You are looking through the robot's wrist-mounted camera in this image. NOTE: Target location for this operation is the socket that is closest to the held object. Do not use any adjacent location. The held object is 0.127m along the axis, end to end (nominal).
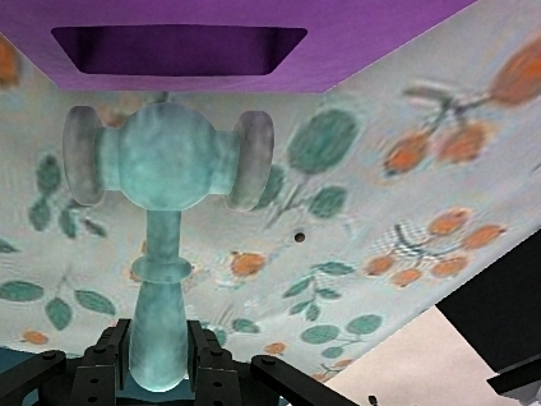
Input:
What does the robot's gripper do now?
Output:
Shift the held object 2 mm right and 4 mm toward the camera. Then slide it straight in.
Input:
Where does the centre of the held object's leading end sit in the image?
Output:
(168, 103)
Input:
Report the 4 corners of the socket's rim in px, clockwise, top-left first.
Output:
(44, 23), (316, 24), (267, 77), (82, 75)
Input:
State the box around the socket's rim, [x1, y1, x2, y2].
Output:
[44, 23, 316, 77]
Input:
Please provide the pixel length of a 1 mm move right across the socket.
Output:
3.0
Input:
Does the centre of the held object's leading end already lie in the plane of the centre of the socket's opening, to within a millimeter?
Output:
no
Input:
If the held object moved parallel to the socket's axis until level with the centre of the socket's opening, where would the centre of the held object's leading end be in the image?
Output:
(170, 60)
